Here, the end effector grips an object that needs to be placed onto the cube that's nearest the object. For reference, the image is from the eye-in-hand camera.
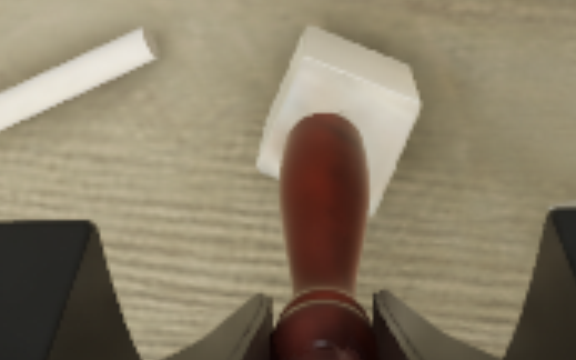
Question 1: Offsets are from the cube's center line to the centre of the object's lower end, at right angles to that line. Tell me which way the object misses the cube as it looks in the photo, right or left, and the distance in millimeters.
Left, 3.3 millimeters

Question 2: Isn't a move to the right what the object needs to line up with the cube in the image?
Yes

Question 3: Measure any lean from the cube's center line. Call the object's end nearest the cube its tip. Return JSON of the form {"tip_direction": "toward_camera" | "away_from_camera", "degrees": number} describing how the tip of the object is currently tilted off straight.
{"tip_direction": "toward_camera", "degrees": 9}

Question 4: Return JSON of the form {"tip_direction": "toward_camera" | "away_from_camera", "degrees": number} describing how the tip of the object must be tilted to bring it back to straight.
{"tip_direction": "away_from_camera", "degrees": 9}
